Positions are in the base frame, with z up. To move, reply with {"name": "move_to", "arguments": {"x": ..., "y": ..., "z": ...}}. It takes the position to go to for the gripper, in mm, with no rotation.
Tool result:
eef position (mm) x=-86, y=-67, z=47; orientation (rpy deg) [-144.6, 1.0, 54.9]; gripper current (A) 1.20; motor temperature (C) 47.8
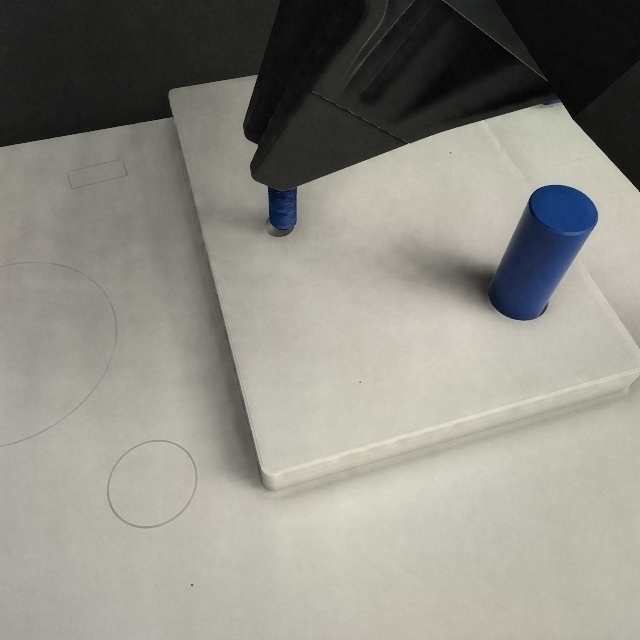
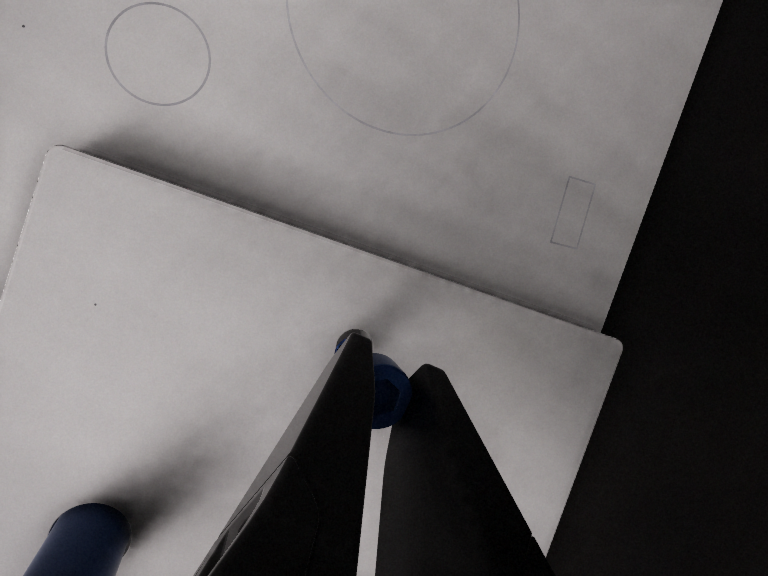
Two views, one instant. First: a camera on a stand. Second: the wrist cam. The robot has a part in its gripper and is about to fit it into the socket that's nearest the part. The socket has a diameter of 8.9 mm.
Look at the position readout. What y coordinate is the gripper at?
-67
